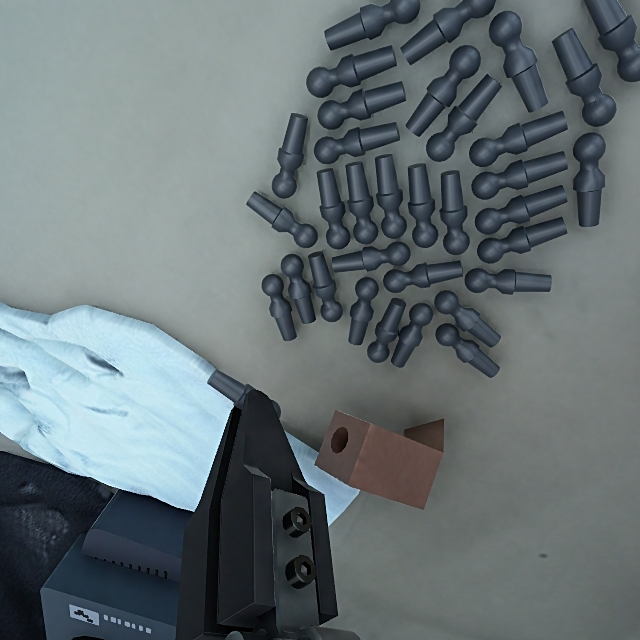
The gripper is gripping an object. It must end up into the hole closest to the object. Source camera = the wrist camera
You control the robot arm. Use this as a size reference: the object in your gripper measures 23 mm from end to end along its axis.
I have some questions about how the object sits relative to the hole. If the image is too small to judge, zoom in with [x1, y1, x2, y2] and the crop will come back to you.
[150, 300, 360, 510]
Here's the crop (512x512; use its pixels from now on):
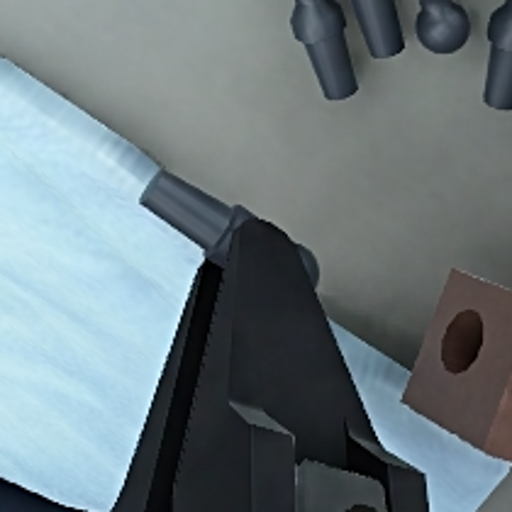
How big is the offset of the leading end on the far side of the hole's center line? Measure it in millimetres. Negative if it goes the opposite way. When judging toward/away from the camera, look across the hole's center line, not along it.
2
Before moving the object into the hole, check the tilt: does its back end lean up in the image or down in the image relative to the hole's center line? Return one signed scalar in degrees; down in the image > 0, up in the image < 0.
-11
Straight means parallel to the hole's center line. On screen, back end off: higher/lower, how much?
Higher, 11°
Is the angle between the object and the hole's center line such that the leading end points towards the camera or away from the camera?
towards
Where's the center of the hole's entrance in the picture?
(462, 341)
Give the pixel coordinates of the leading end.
(314, 289)
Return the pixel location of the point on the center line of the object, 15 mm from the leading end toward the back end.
(209, 223)
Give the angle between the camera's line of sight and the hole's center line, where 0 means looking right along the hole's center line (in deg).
54
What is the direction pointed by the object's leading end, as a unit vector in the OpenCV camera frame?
[0.78, 0.56, 0.29]
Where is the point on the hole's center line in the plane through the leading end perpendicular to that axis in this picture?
(324, 290)
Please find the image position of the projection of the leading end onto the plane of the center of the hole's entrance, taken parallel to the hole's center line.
(450, 339)
